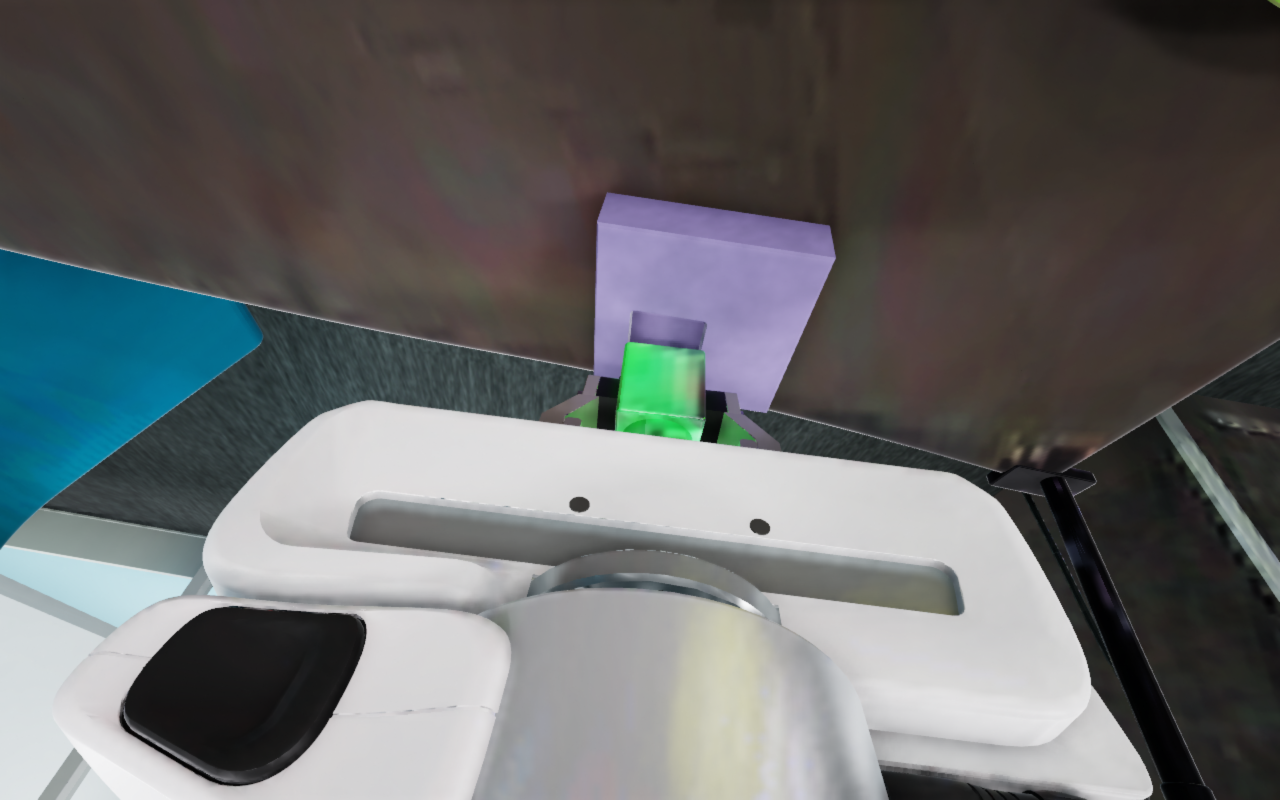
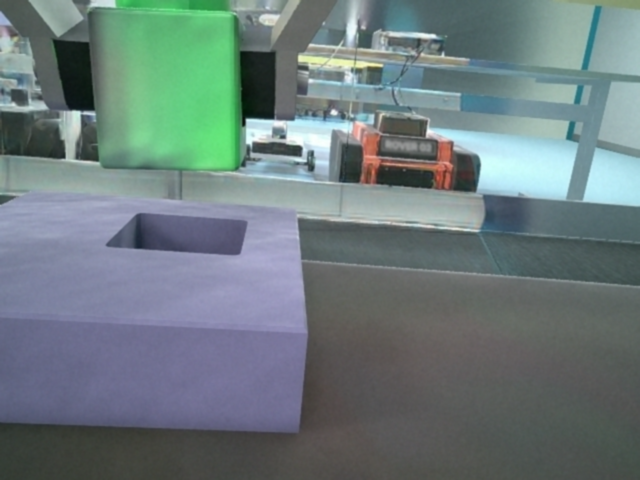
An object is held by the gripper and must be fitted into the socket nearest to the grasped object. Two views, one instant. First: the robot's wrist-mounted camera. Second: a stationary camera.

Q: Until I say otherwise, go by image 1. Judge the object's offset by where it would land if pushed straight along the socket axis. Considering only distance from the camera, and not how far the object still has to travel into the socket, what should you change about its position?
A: Move it farther from the camera
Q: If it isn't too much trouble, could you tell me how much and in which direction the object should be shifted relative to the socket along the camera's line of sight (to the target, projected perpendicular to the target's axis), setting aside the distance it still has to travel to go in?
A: 3.5 mm away from the camera
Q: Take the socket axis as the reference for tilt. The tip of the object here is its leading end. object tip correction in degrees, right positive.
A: 3
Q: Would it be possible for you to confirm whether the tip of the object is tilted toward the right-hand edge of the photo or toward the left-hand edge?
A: It is tilted toward the left-hand edge.
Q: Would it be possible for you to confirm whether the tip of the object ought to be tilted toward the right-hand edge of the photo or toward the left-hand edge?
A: It ought to be tilted toward the right-hand edge.
